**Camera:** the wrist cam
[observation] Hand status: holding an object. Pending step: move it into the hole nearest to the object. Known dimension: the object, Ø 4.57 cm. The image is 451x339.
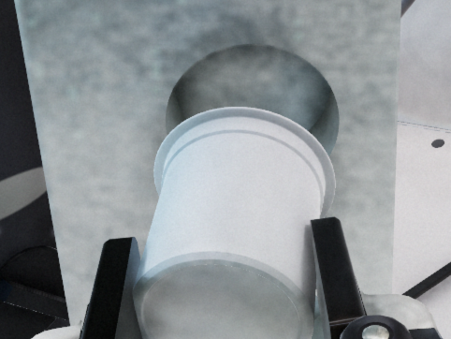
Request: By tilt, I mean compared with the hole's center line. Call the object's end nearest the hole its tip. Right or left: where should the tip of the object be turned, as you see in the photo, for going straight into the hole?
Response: left
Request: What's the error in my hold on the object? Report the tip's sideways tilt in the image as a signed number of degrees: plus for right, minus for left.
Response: 5.6°
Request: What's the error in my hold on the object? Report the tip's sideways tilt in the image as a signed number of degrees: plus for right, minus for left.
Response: 5.6°
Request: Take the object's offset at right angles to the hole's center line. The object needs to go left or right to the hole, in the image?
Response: Right
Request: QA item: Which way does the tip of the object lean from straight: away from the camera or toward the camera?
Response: The tip leans 8.0° toward the camera.
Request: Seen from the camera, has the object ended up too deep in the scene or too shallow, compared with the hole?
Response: Too deep
